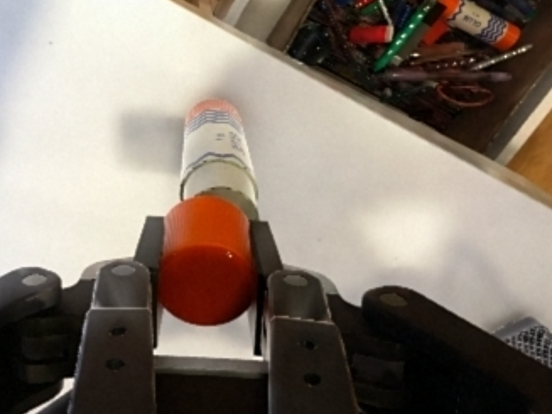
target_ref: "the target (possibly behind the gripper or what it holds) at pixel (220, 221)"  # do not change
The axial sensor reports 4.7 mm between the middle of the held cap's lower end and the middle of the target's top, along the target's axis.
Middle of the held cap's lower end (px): [205, 234]
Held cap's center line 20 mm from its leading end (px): [205, 277]
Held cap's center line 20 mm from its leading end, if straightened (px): [206, 272]
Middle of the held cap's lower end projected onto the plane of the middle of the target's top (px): [205, 227]
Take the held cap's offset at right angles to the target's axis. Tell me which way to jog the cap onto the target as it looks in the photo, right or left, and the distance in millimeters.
Right, 4.7 millimeters
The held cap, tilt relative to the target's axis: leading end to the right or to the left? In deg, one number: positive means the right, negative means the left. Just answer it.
1
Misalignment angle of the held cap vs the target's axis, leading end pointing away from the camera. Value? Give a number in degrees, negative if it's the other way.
-5
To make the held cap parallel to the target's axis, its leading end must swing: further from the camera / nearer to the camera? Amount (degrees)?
Further, 5°
